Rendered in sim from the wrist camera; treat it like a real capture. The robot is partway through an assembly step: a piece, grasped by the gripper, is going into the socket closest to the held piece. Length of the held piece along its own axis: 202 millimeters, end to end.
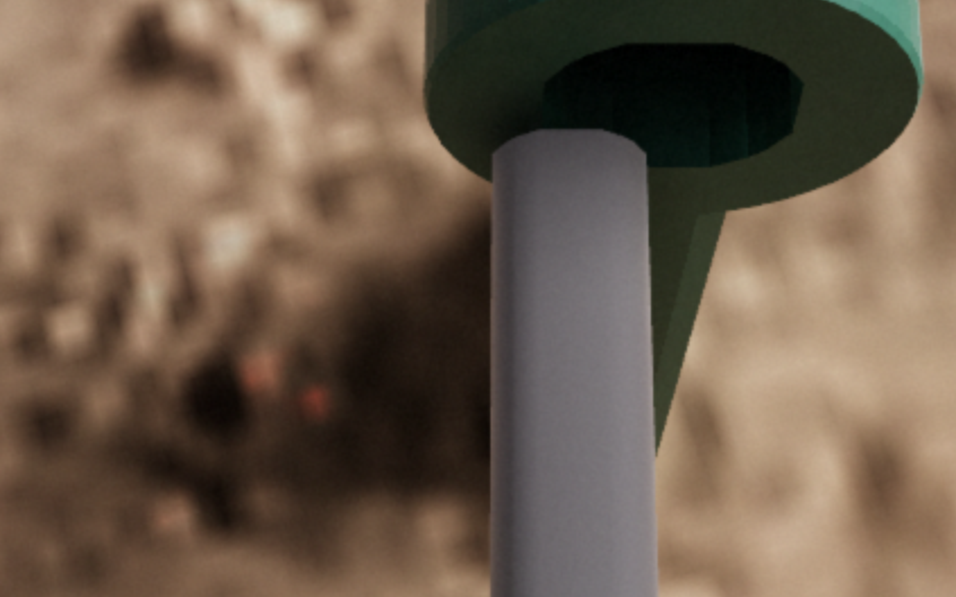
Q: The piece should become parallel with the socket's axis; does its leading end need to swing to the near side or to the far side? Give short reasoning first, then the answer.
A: If it were straight, the piece would be seen about 62° from end-on
It's seen about 59° from end-on
Its tail end leans 62 - 59 = 3° to the near side, so its leading end points to the far side
Final answer: Near side

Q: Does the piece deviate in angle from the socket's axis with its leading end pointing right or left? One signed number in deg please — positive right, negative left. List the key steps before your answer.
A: Leading end at (568, 170)
20 mm back along its center line: (571, 467)
If it were straight, that would be at (569, 476)
The difference has a component of 2.9 px right
At about 17.39 px/mm, that's 2.9 / 17.39 = 0.2 mm
Its tail end leans asin(0.2 / 20) = 1° that way, so its leading end points left
Final answer: -1

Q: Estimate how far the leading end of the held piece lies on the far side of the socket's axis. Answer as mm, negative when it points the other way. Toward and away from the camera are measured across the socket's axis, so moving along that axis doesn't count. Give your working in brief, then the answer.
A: Leading end at (568, 170), socket at (669, 108)
Gap along the axis ≈ 1.4 mm
Pushed straight in, it lands at (568, 150)
Its miss has a component of 39.4 px to the far side
Scale that way ≈ 7.92 px/mm
Offset = 39.4 / 7.92 = 5.0 mm
Final answer: 5.0

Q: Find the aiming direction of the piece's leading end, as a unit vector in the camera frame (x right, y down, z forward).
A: [0.04, -0.89, 0.45]

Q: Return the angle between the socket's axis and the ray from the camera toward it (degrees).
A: 61

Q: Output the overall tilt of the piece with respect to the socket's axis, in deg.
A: 4
